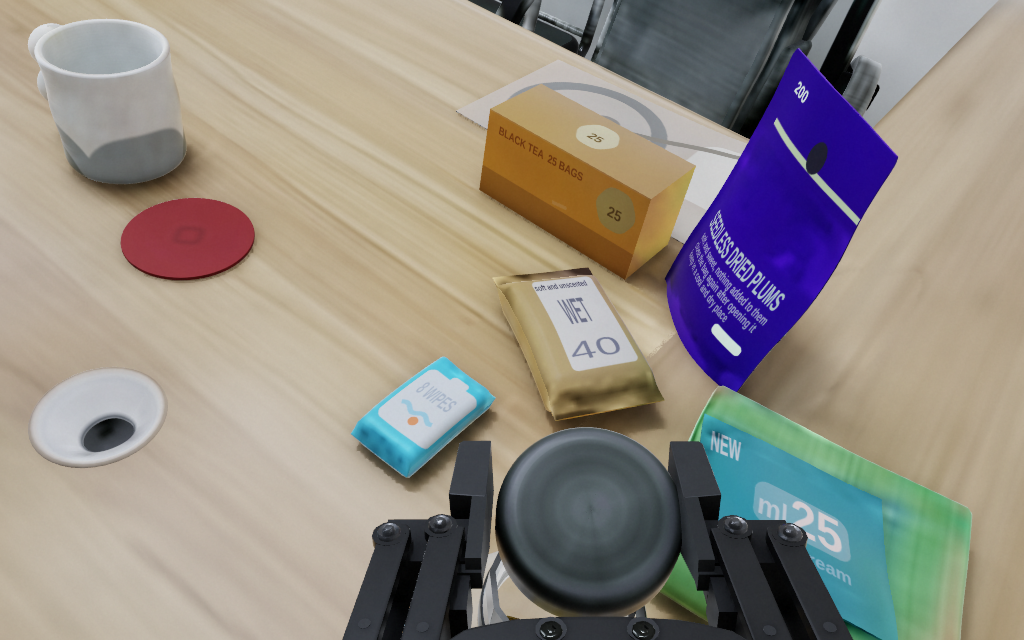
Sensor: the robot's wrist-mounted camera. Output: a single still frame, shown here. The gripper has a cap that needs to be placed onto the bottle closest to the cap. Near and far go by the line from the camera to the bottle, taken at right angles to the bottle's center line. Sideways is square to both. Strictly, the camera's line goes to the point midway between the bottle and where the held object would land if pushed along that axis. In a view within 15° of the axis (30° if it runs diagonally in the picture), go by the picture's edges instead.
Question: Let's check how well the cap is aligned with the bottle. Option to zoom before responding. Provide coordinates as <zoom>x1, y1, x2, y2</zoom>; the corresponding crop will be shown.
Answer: <zoom>430, 290, 780, 640</zoom>
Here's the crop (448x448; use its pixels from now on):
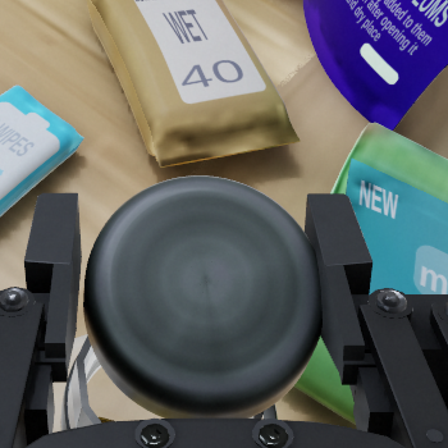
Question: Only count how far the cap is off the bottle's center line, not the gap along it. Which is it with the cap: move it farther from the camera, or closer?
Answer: Move it closer to the camera, 7 mm.
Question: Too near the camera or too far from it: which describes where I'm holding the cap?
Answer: Too far from it.
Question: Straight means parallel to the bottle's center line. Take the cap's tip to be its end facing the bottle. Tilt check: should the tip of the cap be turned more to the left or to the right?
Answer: left
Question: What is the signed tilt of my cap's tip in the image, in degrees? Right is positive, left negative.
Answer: 2°
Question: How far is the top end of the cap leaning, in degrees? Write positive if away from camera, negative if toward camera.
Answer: -15°
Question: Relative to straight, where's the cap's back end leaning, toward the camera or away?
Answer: It's leaning toward the camera.
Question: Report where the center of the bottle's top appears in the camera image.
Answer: (172, 378)
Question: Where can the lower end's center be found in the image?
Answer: (200, 304)
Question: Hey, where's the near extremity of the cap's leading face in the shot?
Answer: (156, 416)
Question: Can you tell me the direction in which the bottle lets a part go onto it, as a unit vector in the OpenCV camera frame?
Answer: [-0.14, 0.70, 0.70]
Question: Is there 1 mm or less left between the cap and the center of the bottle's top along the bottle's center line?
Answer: No
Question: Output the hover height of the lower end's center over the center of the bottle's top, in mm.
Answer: 14 mm
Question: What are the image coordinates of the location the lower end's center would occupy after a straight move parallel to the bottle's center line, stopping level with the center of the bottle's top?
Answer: (184, 344)
